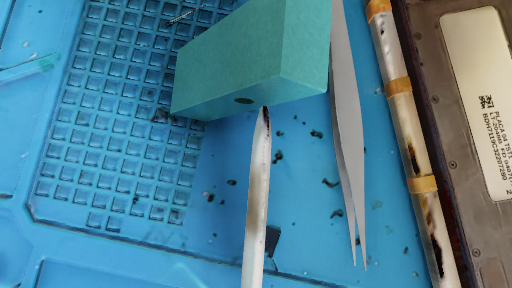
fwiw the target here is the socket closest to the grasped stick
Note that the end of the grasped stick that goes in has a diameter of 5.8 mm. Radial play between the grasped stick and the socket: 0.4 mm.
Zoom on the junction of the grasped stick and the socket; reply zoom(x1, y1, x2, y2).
zoom(200, 40, 330, 170)
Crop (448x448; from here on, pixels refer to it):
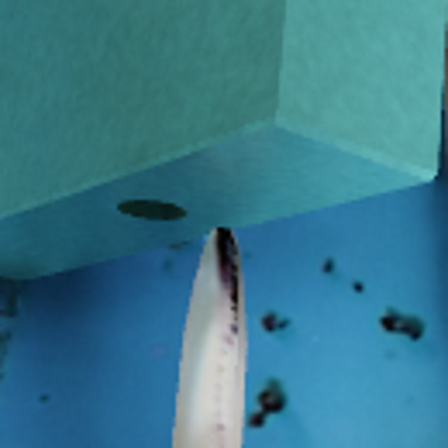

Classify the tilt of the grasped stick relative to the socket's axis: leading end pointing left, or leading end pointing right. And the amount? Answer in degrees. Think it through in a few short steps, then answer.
Leading end at [223, 230]
10 mm back along its center line: [214, 339]
If it were straight, that would be at [214, 338]
The difference has a component of 0.9 px right
At about 11.19 px/mm, that's 0.9 / 11.19 = 0.1 mm
Its tail end leans asin(0.1 / 10) = 1° that way, so its leading end points left
Final answer: left, 1 deg

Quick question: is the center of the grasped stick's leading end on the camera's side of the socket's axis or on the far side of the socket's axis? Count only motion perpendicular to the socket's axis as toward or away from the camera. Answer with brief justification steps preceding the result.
Leading end at [223, 230], socket at [152, 210]
Gap along the axis ≈ 2.2 mm
Pushed straight in, it lands at [225, 206]
Its miss has a component of 10.2 px towards the camera
Scale that way ≈ 2.92 px/mm
Offset = 10.2 / 2.92 = 3.5 mm
Final answer: camera's side
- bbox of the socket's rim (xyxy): [116, 200, 187, 220]
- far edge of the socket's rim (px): [152, 219]
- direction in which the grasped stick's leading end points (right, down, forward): [0.08, -0.99, 0.14]
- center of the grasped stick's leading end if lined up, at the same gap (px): [150, 233]
